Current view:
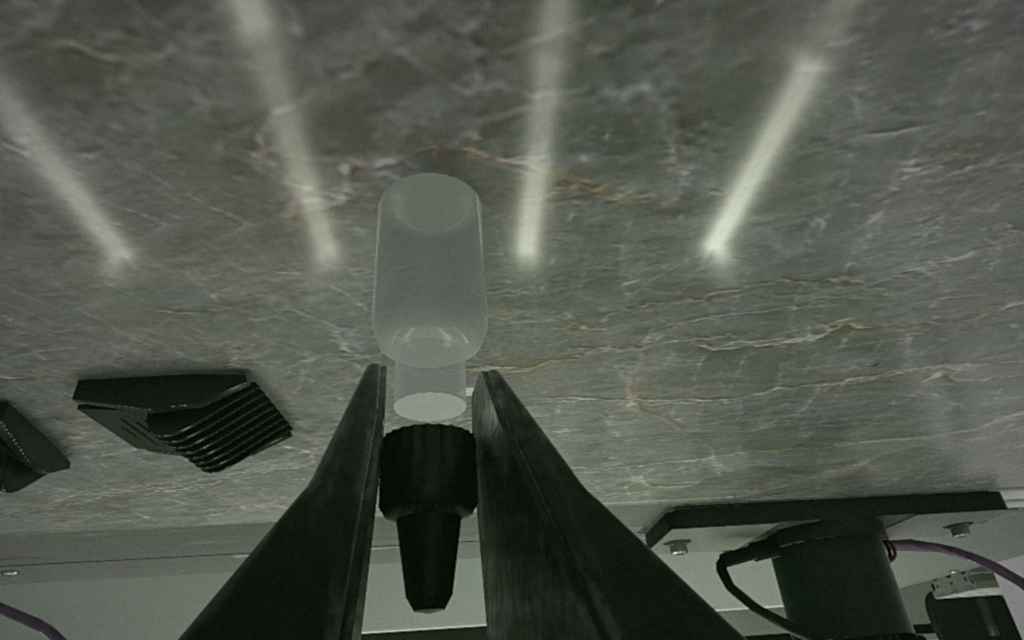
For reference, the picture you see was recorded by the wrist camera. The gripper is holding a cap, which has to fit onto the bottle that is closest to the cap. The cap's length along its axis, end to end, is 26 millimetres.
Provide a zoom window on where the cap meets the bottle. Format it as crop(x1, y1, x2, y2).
crop(250, 250, 640, 640)
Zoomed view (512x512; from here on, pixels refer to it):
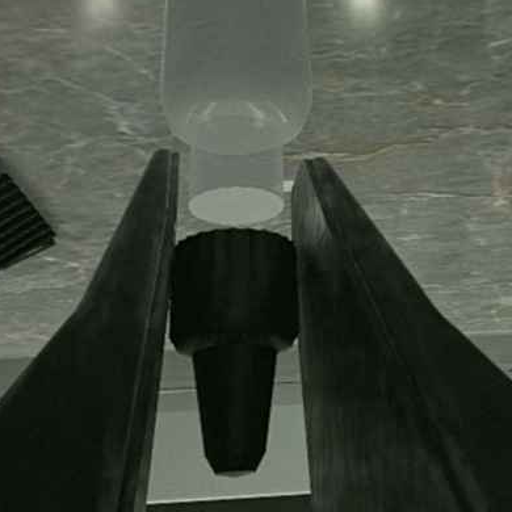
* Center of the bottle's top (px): (236, 206)
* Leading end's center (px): (234, 249)
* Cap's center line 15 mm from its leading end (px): (235, 374)
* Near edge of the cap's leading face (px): (234, 227)
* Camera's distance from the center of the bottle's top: 10.4 cm
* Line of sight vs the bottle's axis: 67°
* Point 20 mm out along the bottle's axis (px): (235, 373)
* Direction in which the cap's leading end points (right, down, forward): [-0.07, -0.87, 0.49]
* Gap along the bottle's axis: 4 mm
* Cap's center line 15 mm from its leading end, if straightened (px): (233, 373)
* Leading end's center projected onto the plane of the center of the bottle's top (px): (234, 217)
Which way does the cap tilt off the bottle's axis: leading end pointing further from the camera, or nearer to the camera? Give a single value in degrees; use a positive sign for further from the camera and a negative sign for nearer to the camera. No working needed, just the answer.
-1
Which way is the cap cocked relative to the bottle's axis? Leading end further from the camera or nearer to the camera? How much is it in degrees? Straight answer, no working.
Nearer, 1°
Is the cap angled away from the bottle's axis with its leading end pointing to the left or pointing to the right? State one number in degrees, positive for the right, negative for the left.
0
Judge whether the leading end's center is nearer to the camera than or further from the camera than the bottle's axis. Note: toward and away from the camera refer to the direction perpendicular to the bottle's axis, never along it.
Further
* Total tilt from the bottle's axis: 1°
